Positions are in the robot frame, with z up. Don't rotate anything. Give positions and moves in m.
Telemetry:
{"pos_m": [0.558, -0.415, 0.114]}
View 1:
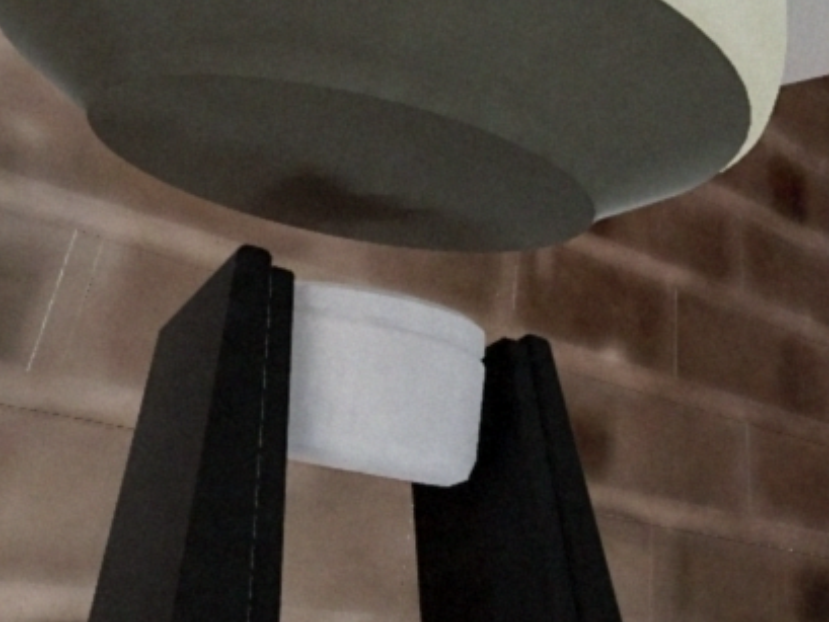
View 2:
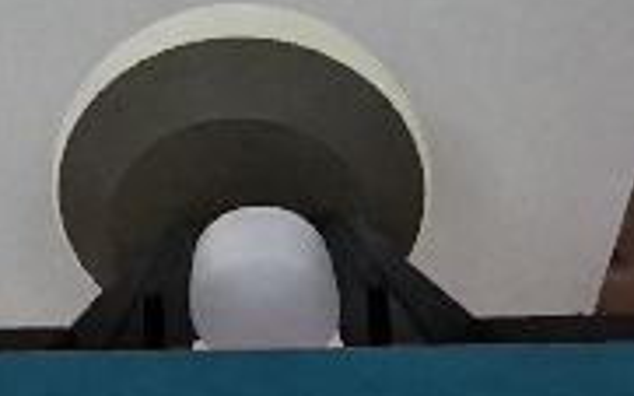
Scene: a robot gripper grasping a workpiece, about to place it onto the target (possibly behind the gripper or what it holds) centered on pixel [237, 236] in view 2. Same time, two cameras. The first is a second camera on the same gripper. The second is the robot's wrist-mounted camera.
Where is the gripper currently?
[0.558, -0.415, 0.114]
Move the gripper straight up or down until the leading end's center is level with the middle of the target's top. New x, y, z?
[0.558, -0.415, 0.098]
